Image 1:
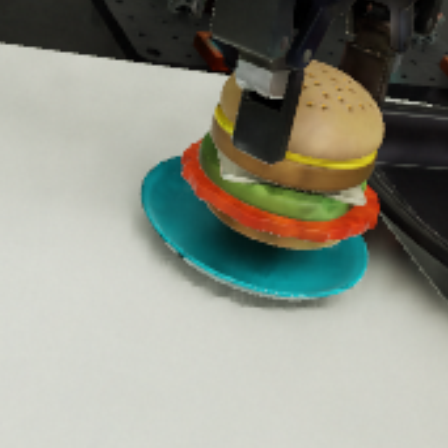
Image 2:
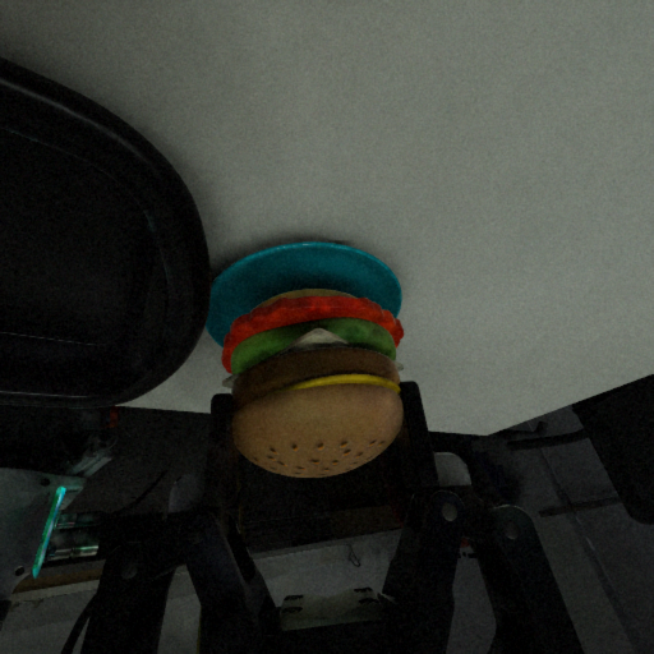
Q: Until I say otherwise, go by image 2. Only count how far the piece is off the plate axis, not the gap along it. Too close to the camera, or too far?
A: Too close.

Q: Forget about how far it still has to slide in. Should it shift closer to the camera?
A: No

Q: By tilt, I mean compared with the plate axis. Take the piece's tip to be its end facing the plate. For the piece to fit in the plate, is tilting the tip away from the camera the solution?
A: Yes
